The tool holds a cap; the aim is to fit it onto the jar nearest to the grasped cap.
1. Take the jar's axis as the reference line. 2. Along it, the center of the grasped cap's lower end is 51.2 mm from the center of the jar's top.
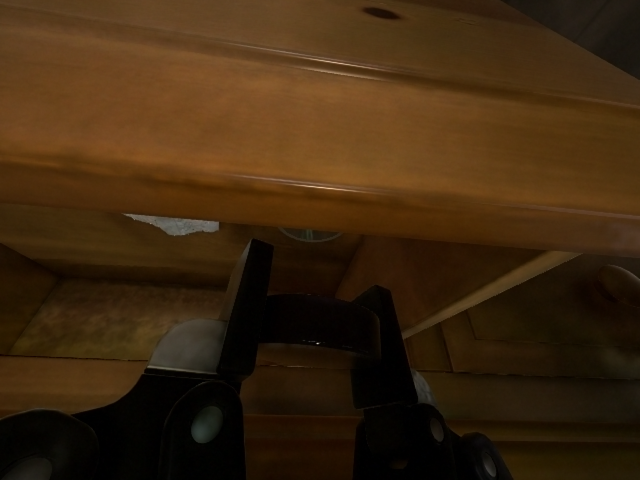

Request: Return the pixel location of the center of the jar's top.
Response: (312, 221)
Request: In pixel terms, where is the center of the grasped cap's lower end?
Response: (311, 318)
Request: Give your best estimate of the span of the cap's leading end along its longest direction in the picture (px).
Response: 134 px
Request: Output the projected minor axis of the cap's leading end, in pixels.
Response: 40 px
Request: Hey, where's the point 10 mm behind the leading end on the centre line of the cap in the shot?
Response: (308, 351)
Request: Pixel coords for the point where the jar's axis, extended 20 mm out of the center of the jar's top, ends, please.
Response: (310, 255)
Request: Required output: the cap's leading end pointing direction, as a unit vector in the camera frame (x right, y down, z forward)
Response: [0.08, -0.82, 0.57]
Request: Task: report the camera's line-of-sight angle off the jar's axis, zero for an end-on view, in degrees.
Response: 51 degrees
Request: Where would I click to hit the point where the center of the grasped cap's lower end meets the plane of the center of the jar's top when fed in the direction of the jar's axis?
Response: (316, 206)
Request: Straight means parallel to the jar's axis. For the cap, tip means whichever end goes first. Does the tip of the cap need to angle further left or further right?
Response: Further left
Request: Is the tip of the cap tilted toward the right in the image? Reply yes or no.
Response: yes
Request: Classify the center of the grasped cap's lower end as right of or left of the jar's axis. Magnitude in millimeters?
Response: Right, 2 mm
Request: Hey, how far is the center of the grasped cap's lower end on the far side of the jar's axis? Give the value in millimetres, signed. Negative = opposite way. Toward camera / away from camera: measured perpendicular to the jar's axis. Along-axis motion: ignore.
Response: -11
